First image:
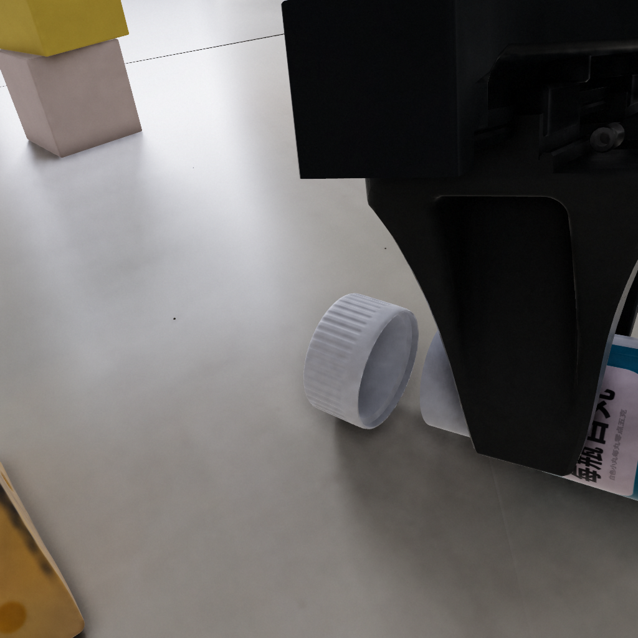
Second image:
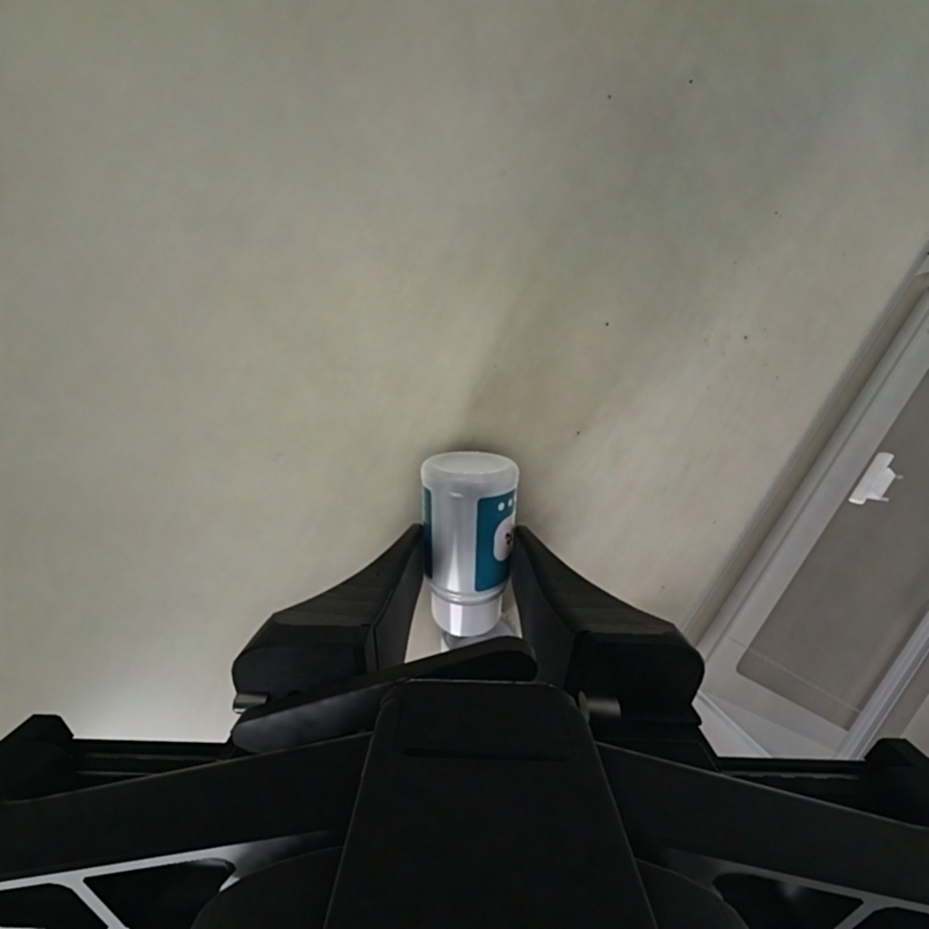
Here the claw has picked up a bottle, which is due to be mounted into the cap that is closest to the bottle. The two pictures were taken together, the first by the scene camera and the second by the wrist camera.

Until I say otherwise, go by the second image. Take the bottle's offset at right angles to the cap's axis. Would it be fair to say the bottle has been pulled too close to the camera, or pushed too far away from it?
pulled
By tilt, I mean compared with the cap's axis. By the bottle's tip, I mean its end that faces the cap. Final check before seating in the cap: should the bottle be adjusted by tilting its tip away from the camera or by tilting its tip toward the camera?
It should be adjusted by tilting its tip 7° toward the camera.
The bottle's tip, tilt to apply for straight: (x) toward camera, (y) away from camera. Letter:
x
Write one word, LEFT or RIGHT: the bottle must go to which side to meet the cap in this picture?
RIGHT
